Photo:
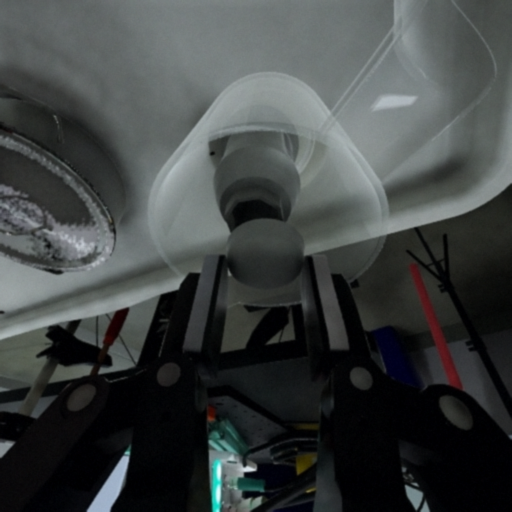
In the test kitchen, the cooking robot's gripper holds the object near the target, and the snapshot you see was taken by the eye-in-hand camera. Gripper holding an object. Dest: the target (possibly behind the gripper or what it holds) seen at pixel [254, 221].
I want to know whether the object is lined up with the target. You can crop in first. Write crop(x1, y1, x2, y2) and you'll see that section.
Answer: crop(180, 170, 330, 320)
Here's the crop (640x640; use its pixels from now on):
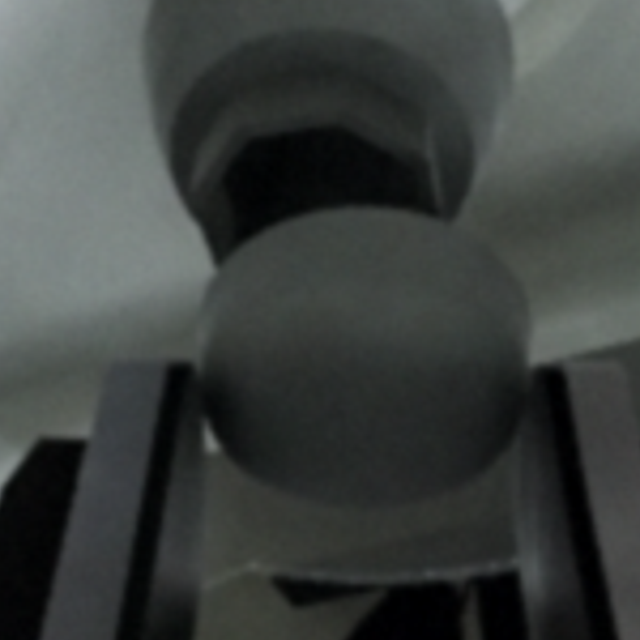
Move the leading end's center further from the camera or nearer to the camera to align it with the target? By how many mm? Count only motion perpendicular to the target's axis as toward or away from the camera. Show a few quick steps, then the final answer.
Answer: Leading end at (363, 341), target at (317, 217)
Gap along the axis ≈ 10.9 mm
Pushed straight on, it lands at (365, 261)
Its miss has a component of 41.7 px further from the camera
Scale that way ≈ 8.18 px/mm
Offset = 41.7 / 8.18 = 5.1 mm
=> nearer, 5.1 mm
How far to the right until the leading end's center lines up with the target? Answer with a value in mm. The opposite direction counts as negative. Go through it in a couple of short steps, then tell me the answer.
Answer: Leading end at (363, 341), target at (317, 217)
Gap along the axis ≈ 10.9 mm
Pushed straight on, it lands at (365, 261)
Its miss has a component of 49.0 px to the right
Scale that way ≈ 10.57 px/mm
Offset = 49.0 / 10.57 = 4.6 mm
=> -4.6
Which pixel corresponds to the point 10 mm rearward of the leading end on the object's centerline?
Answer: (362, 424)
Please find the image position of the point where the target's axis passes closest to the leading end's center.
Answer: (312, 297)
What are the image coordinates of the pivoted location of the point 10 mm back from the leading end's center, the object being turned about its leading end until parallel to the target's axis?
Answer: (361, 425)
